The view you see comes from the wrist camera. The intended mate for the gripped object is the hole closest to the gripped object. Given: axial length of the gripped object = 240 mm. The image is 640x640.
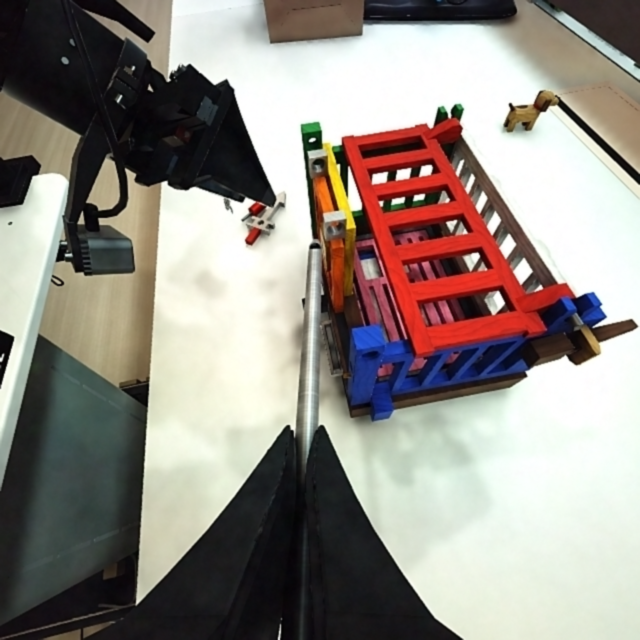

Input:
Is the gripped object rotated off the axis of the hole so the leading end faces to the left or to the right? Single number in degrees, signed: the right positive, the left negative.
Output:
7

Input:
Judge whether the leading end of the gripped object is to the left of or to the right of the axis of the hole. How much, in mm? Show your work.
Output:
Leading end at (315, 242), hole at (335, 228)
Gap along the axis ≈ 12.7 mm
Pushed straight in, it lands at (312, 227)
Its miss has a component of 22.4 px to the left
Scale that way ≈ 1.59 px/mm
Offset = 22.4 / 1.59 = 14.1 mm
Final answer: Left, 14.1 mm

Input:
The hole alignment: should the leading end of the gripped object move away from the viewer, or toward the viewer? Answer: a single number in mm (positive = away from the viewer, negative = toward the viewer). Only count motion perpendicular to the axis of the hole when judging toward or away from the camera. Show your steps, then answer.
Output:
Leading end at (315, 242), hole at (335, 228)
Gap along the axis ≈ 12.7 mm
Pushed straight in, it lands at (312, 227)
Its miss has a component of 7.5 px toward the viewer
Scale that way ≈ 1.15 px/mm
Offset = 7.5 / 1.15 = 6.5 mm
Final answer: 6.5

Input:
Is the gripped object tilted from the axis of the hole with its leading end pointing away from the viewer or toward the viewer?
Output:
Away
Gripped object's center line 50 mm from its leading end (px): (313, 297)
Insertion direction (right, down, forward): [-0.17, -0.86, 0.48]
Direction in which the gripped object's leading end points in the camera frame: [0.02, -0.72, 0.69]
